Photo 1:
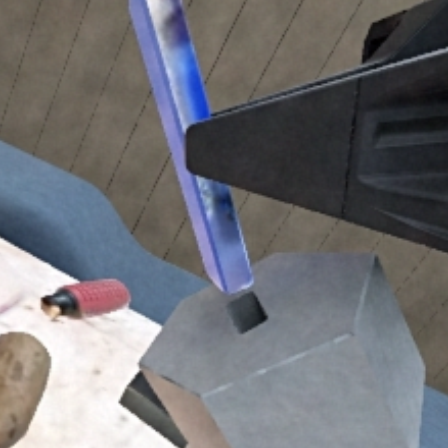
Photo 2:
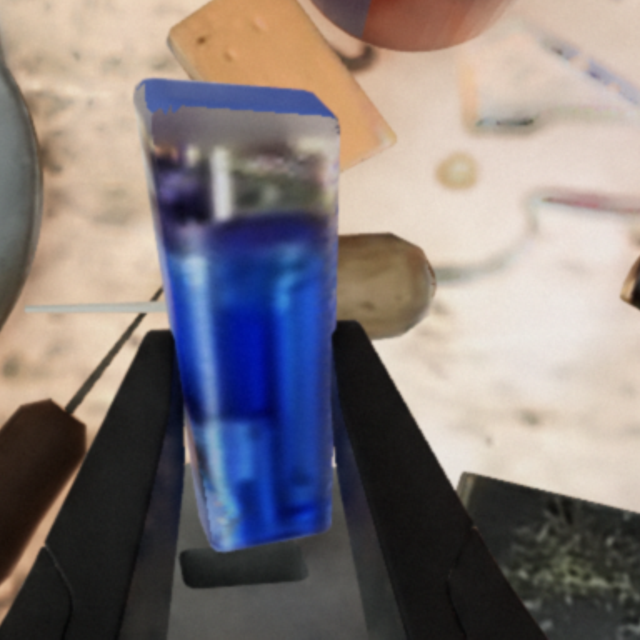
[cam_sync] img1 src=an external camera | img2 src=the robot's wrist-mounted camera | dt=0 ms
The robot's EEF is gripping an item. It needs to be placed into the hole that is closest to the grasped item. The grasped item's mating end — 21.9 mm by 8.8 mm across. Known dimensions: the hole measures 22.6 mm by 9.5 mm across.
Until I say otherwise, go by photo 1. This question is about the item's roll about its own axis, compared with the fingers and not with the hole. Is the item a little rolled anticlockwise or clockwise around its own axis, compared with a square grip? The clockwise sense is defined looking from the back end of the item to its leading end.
Anticlockwise
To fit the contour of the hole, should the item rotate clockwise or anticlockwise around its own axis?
Clockwise
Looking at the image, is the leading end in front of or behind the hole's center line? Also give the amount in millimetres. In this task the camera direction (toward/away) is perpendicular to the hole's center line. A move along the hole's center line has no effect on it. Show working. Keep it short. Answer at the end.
Photo 1: leading end at (230, 281), hole at (245, 311)
Photo 2: leading end at (265, 526), hole at (242, 564)
Let g be the gap along the axis, d the offset away from photo 1's camera, and s the offset to the right in photo 1
s ≈ 0.4 mm
In photo 1 it looks 9.7 mm out along the axis: 0.9 g + 0.44 d = 9.7
In photo 2 it looks 4.5 mm across the axis (right is positive): 1.0 d - 0.04 s = 4.5
Solving: g = 8.6 mm, d = 4.5 mm
Final answer: Behind, 4.5 mm
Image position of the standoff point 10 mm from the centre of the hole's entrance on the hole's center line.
(229, 283)
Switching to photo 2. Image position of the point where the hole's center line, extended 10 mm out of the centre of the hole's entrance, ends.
(238, 521)
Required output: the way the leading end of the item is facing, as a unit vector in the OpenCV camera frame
[0.05, 0.78, 0.63]
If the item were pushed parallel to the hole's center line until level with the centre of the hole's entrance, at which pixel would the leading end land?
(268, 563)
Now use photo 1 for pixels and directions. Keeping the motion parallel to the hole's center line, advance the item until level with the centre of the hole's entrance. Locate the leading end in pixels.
(243, 305)
